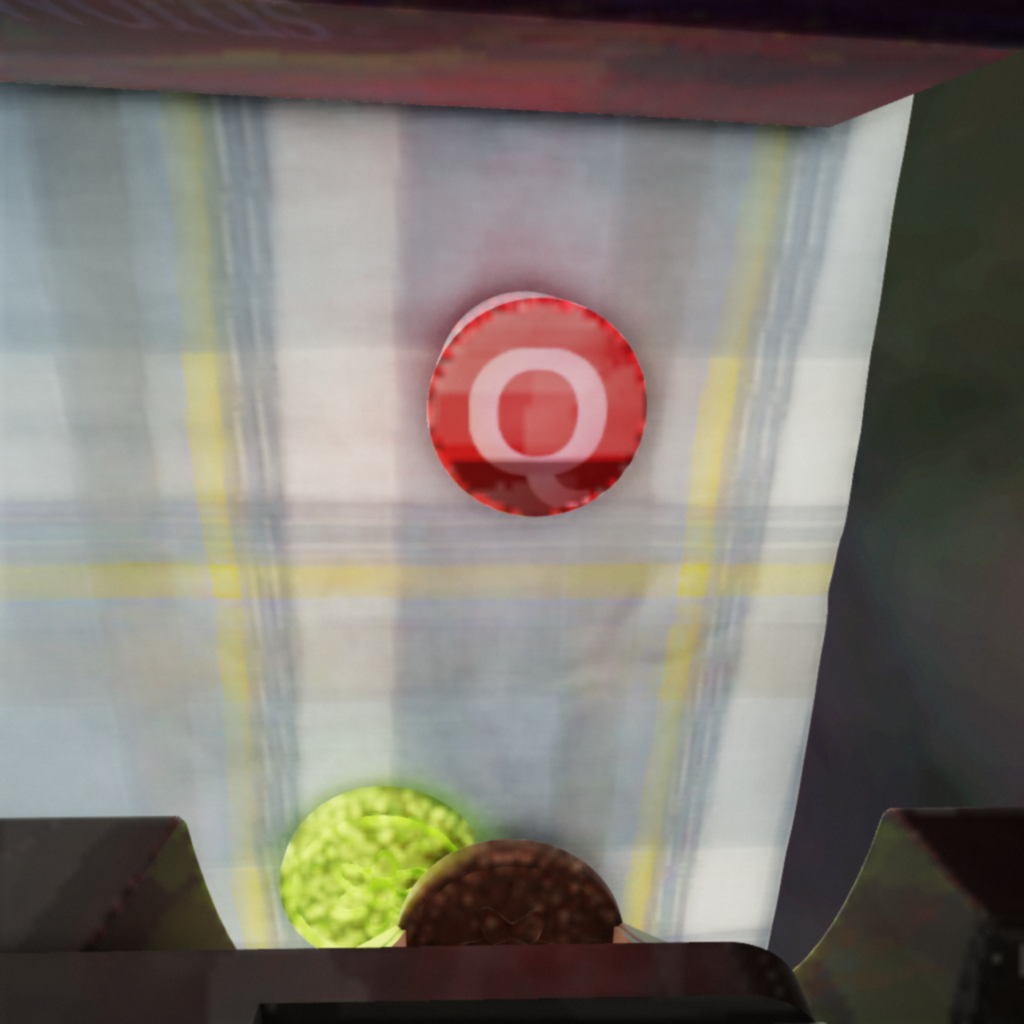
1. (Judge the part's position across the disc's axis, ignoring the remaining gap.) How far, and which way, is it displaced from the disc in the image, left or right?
28.3 mm right

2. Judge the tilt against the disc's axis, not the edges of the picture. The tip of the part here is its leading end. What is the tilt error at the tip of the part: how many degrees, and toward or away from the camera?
13° away from the camera

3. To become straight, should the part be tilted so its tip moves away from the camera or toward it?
It should be tilted so its tip moves toward the camera.

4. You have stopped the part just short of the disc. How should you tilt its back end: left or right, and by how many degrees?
Right, 2°

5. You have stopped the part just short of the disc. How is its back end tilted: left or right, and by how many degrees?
Left, 2°

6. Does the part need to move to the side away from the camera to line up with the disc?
No

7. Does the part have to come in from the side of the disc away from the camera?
Yes

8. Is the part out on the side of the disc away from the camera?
Yes
